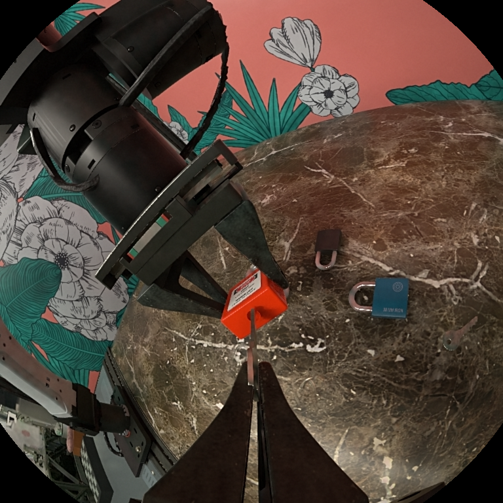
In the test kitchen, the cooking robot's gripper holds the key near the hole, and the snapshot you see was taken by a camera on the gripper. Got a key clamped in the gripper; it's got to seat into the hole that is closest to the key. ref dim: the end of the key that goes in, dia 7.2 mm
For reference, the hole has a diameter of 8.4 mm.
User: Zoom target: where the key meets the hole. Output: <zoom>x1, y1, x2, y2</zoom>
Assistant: <zoom>200, 280, 300, 380</zoom>
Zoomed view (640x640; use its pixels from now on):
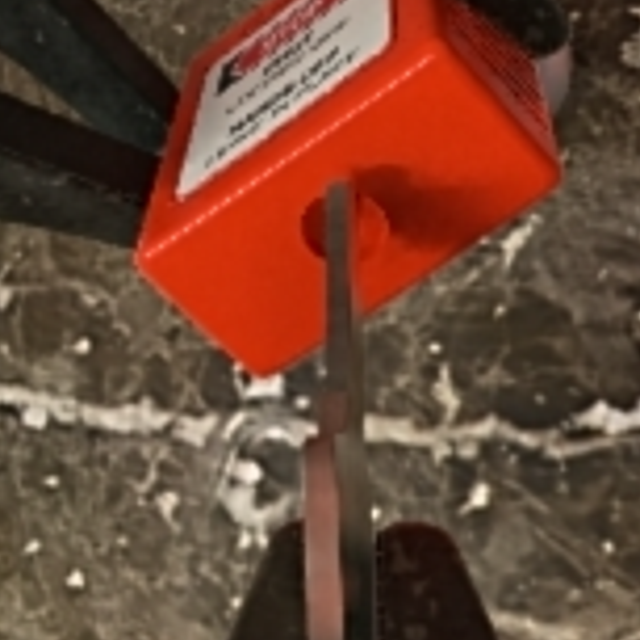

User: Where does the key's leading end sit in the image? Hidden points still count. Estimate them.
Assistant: x=342, y=190

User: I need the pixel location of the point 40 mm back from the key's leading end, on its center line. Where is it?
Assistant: x=346, y=551

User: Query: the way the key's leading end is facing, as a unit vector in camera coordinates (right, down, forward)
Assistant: [0.00, -0.42, 0.91]

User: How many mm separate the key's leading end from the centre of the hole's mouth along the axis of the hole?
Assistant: 1.3 mm

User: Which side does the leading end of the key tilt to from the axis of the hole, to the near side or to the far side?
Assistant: Near side

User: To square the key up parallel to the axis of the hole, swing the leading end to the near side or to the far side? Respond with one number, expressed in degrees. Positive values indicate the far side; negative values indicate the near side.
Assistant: +10

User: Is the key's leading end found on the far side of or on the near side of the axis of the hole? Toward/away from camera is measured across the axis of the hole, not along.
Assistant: Near side

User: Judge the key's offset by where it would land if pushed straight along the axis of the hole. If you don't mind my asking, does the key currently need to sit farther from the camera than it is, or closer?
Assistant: farther
